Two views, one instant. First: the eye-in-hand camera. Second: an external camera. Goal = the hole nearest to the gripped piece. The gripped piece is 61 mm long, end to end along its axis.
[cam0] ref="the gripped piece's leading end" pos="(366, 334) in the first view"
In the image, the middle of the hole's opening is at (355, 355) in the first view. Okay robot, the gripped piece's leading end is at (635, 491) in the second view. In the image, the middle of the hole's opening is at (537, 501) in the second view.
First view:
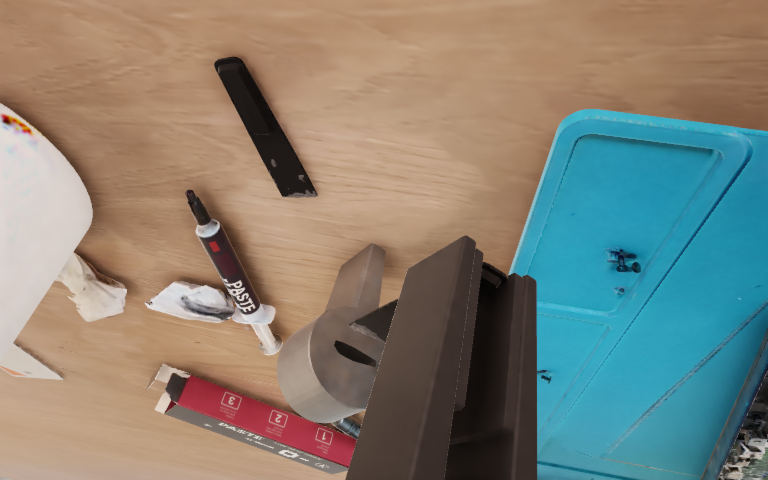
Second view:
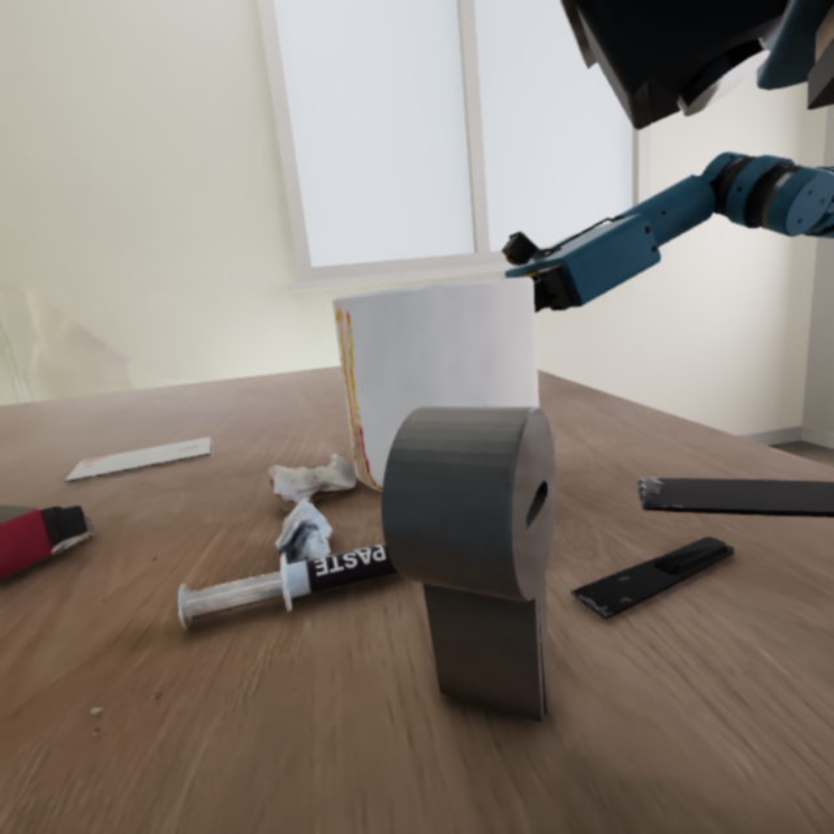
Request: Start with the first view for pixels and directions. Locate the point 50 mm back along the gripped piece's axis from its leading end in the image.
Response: (468, 286)
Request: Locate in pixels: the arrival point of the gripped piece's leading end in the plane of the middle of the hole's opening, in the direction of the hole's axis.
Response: (339, 349)
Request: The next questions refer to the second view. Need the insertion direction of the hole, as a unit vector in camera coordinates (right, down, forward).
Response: [-0.89, -0.01, 0.45]
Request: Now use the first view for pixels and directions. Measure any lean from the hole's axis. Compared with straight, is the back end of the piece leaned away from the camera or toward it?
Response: Toward the camera
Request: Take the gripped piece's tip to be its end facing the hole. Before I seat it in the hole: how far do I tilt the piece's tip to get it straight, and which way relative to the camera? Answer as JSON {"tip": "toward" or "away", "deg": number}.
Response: {"tip": "toward", "deg": 2.7}
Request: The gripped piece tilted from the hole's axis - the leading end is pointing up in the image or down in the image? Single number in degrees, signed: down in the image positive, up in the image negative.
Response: -2.5
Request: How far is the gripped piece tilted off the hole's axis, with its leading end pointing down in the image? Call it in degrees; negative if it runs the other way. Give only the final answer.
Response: -2.5
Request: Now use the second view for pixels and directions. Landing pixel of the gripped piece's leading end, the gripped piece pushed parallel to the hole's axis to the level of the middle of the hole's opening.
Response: (544, 485)
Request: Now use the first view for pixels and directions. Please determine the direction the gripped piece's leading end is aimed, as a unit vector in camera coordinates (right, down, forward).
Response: [-0.56, 0.38, 0.74]
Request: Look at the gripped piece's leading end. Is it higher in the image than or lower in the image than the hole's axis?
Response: Higher
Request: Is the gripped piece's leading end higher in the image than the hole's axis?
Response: Yes
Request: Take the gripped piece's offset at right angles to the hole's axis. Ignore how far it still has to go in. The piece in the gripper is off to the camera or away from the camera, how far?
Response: To the camera, 5 mm.
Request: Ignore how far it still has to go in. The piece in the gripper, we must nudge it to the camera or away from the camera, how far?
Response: Away from the camera, 5 mm.
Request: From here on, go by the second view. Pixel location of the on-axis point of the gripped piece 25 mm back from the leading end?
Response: (797, 495)
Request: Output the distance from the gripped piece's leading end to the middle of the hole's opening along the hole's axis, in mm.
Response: 17 mm
